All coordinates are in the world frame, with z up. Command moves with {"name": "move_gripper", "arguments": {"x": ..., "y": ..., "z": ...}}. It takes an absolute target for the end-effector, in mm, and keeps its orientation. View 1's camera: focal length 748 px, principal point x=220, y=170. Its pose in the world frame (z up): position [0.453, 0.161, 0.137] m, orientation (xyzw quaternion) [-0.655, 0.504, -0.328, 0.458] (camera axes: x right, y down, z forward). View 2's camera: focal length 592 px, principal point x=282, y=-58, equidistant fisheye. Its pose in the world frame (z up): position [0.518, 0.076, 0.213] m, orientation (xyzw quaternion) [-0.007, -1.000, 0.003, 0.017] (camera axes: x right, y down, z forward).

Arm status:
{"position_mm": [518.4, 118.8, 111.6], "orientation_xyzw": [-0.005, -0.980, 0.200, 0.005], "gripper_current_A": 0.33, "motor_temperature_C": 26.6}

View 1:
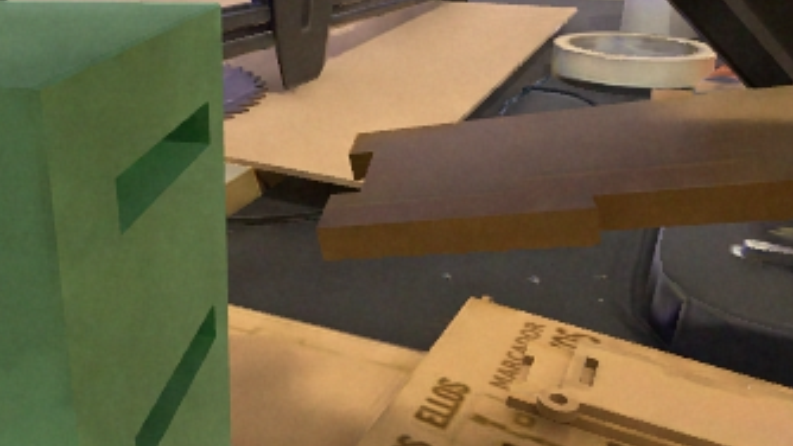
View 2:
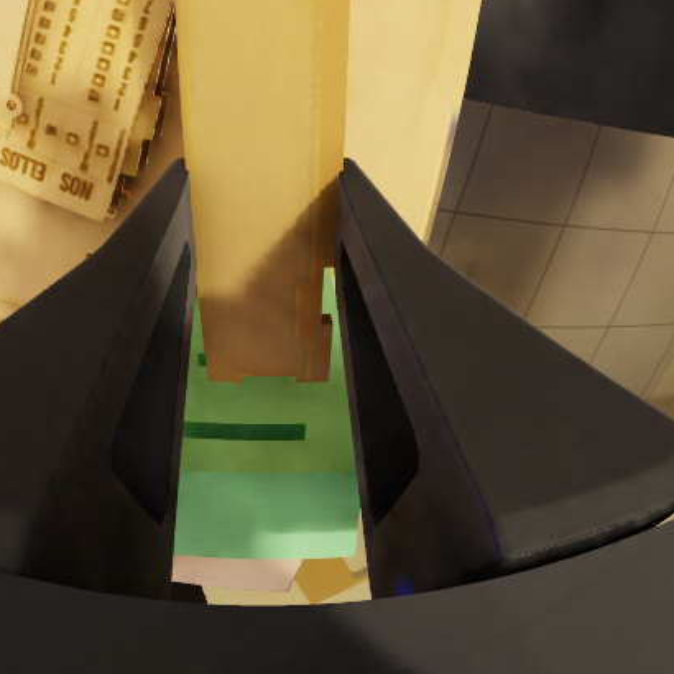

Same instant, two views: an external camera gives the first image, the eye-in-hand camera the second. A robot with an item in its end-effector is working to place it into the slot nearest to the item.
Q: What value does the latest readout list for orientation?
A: [-0.005, -0.980, 0.200, 0.005]
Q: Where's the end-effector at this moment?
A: [518.4, 118.8, 111.6]
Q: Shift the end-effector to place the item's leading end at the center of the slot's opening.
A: {"name": "move_gripper", "arguments": {"x": 524.3, "y": 138.1, "z": 110.9}}
